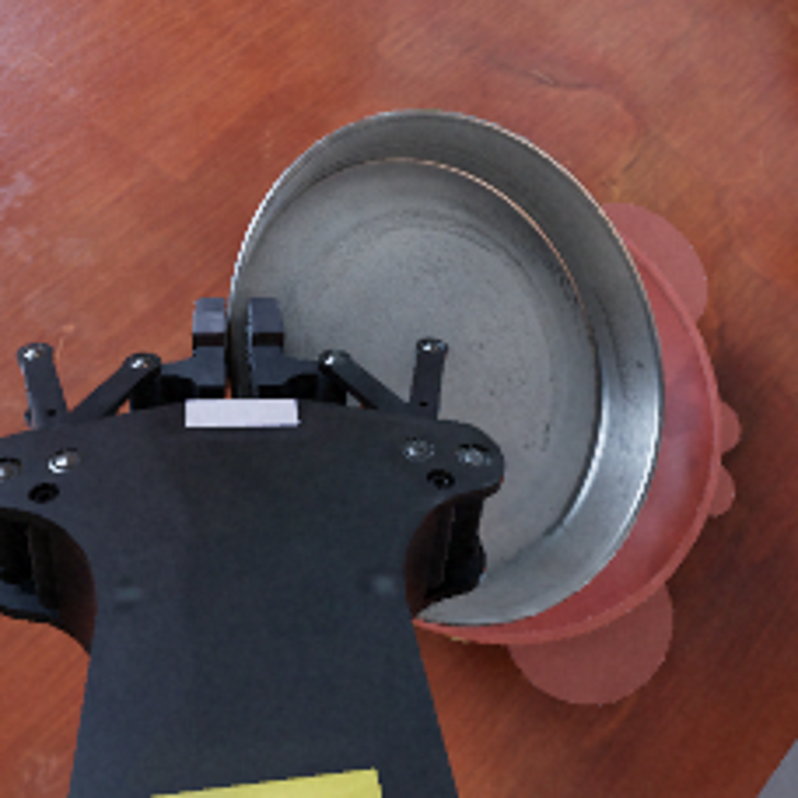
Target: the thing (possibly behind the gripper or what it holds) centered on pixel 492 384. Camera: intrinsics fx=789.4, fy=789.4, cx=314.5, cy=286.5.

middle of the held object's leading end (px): (432, 360)
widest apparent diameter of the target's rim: 471 px
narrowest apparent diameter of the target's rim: 422 px
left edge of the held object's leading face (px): (226, 342)
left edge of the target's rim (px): (262, 378)
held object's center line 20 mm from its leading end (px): (472, 350)
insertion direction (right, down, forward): [-0.11, 0.36, 0.93]
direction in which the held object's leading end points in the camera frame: [-0.41, 0.22, 0.89]
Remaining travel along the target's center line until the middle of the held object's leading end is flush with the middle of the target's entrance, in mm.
Unclear at this size: about 19 to 47 mm. A closer look would settle it.
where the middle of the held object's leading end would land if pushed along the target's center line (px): (413, 381)
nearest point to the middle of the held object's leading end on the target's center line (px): (518, 364)
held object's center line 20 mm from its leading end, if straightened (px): (450, 340)
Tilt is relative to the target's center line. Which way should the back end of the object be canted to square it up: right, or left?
It should be canted left.
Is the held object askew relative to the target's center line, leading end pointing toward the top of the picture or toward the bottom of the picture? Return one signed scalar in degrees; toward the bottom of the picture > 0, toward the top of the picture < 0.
-7
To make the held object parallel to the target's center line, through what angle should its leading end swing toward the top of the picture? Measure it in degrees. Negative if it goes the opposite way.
-7
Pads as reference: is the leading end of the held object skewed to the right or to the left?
left
